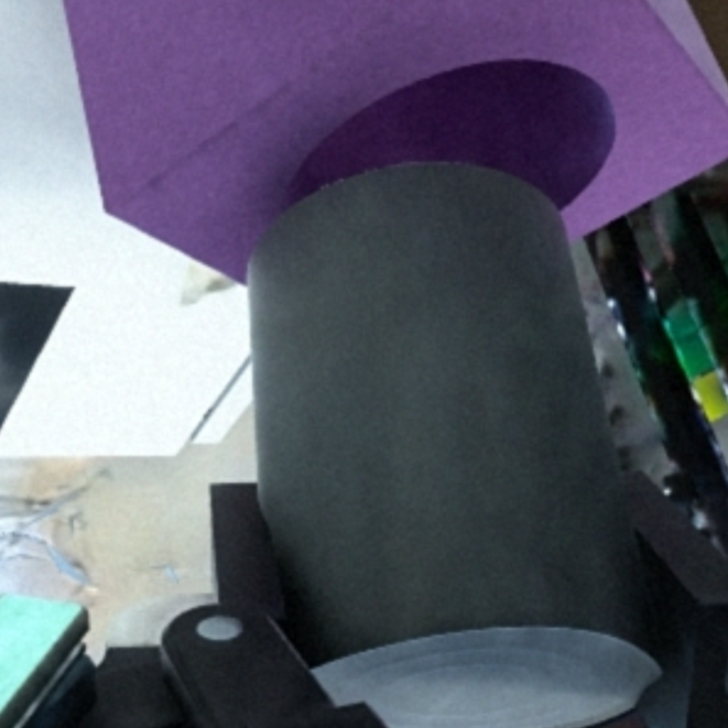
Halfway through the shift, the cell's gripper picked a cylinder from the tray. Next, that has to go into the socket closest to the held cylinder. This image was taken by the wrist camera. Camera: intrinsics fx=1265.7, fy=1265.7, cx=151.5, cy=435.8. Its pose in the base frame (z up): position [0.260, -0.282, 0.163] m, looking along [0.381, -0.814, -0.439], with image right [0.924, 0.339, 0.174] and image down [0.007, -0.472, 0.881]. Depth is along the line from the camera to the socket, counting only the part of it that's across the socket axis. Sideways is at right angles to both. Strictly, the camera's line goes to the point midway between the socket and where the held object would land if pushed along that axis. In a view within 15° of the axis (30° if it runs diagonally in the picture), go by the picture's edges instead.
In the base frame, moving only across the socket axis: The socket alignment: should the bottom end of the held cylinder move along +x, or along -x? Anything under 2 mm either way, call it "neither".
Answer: +x
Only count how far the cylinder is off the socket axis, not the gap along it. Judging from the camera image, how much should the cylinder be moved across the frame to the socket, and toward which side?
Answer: 9 mm toward the right
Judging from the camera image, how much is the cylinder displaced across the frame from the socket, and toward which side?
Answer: 9 mm toward the left
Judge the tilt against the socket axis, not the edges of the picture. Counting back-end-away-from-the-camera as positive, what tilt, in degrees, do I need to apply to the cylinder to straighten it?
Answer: 6 degrees
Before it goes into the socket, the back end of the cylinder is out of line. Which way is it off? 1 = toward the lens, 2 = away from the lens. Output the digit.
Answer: 1
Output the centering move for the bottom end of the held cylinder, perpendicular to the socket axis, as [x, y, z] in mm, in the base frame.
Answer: [8.0, 5.1, 0.0]
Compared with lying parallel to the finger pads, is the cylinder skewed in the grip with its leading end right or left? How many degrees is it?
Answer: 0°
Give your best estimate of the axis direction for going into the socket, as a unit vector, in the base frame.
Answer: [0.00, 0.00, -1.00]
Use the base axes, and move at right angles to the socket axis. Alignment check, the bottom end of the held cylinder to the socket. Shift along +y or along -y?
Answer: +y
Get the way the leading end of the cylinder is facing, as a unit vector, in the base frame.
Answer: [0.17, 0.00, -0.99]
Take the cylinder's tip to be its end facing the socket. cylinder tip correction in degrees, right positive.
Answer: -7
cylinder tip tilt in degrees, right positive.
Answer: 7
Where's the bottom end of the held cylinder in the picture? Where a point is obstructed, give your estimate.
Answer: (403, 264)
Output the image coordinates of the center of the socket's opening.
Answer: (447, 180)
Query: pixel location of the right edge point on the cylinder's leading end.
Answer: (565, 224)
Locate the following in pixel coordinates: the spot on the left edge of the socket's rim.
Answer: (288, 238)
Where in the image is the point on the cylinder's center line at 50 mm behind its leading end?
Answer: (451, 597)
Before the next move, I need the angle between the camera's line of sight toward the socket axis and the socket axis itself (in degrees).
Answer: 57°
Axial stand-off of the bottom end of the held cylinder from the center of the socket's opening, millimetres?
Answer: 12 mm
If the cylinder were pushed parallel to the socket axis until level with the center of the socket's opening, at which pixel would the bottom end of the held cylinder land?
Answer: (382, 198)
